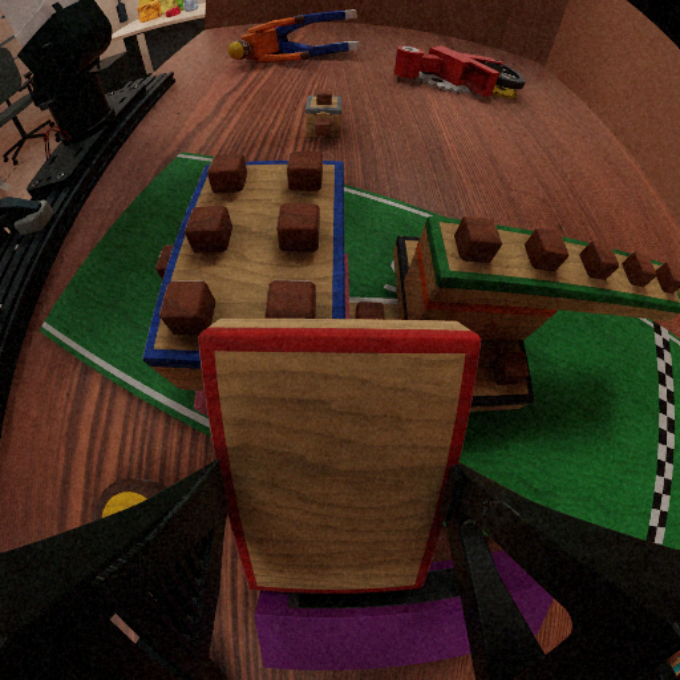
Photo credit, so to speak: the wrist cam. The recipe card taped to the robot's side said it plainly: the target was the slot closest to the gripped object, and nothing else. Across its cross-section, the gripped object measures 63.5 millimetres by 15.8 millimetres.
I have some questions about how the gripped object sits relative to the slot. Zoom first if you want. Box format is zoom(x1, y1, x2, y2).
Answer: zoom(110, 260, 530, 680)
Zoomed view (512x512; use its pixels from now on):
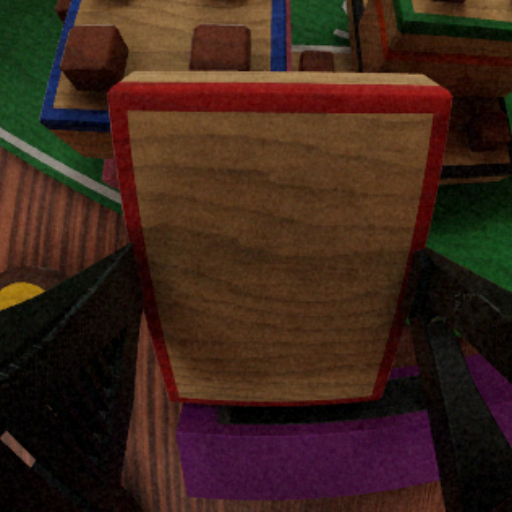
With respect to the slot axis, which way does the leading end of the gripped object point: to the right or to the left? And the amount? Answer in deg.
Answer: left, 1°
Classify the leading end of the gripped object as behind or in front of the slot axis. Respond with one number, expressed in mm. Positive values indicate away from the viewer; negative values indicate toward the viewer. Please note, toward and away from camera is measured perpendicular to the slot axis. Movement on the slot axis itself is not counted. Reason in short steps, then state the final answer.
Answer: Leading end at (275, 387), slot at (334, 402)
Gap along the axis ≈ 4.0 mm
Pushed straight in, it lands at (274, 396)
Its miss has a component of 2.9 px away from the viewer
Scale that way ≈ 2.01 px/mm
Offset = 2.9 / 2.01 = 1.4 mm
Answer: +1.4
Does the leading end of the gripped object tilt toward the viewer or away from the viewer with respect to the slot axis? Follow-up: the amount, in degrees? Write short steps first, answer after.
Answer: If it were straight, the gripped object would be seen about 49° from end-on
It's seen about 34° from end-on
Its tail end leans 49 - 34 = 15° toward the viewer, so its leading end points away from the viewer
Answer: away, 15°
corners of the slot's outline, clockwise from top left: (229, 386), (424, 375), (443, 405), (226, 422)
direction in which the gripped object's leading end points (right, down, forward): [-0.02, 0.96, 0.28]
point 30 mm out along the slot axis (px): (343, 325)
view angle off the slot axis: 48°
